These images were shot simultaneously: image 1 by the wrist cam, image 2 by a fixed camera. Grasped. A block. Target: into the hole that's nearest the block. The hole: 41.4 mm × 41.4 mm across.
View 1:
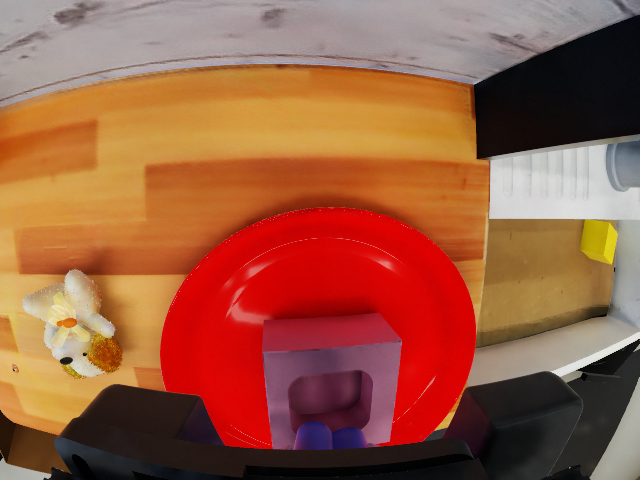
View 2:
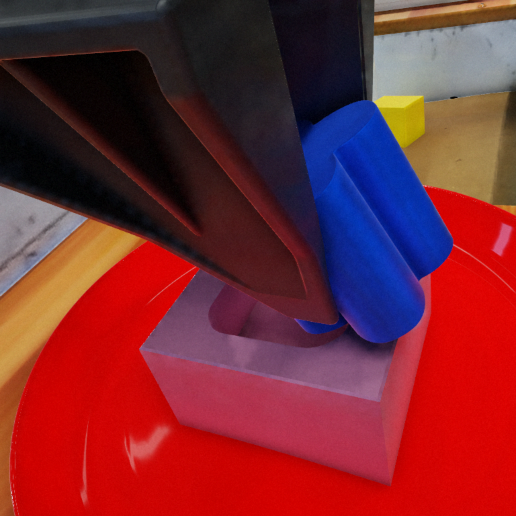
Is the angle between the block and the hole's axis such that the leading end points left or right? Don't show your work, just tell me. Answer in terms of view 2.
Right

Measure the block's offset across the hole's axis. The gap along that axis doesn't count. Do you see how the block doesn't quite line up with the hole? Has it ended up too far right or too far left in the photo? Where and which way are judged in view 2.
It's ended up too far right.

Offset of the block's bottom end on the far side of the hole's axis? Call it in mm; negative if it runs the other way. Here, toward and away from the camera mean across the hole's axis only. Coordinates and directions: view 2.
-13.4

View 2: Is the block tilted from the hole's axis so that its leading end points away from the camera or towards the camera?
Towards

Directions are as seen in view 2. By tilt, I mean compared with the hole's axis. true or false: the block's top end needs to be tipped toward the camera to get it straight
true

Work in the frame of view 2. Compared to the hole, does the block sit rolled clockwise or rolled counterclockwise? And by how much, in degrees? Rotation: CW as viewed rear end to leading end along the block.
Clockwise, 13 degrees

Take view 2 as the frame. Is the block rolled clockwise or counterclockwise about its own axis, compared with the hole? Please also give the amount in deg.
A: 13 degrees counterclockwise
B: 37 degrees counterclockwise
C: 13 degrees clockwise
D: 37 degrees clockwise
C
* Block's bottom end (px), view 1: (328, 454)
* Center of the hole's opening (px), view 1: (331, 406)
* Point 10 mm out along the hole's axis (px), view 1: (334, 419)
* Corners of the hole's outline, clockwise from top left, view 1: (286, 375), (374, 367), (369, 430), (291, 439)
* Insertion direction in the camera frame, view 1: [-0.14, -0.16, 0.98]
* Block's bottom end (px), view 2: (372, 281)
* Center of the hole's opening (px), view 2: (289, 287)
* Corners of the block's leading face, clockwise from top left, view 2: (347, 233), (463, 225), (409, 348), (290, 331)
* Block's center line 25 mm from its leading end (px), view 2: (321, 210)
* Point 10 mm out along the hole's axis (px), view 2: (282, 261)
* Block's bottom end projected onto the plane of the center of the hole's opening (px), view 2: (375, 306)
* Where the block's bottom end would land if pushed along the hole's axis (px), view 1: (325, 442)
